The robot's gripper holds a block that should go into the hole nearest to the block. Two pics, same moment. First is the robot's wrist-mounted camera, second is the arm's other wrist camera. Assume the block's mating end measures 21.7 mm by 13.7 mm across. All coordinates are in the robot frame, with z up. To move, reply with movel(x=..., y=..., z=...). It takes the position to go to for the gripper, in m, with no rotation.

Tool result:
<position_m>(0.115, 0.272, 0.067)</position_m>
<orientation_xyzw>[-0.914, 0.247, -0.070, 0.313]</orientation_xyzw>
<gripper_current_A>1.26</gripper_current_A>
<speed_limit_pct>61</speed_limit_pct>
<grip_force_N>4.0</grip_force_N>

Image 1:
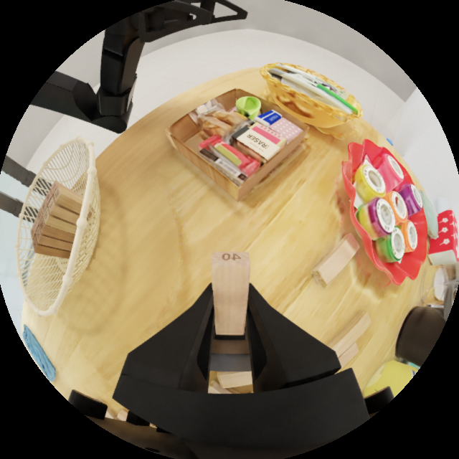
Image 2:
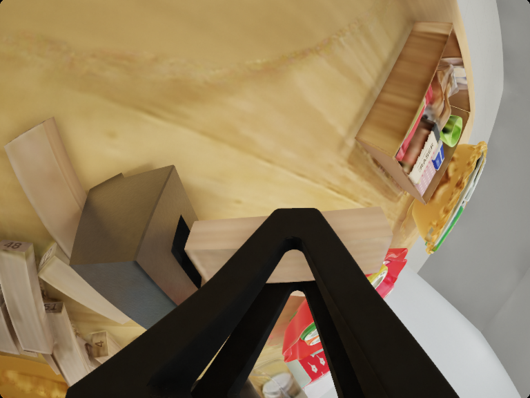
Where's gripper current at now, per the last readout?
1.26 A
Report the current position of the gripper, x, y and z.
(0.115, 0.272, 0.067)
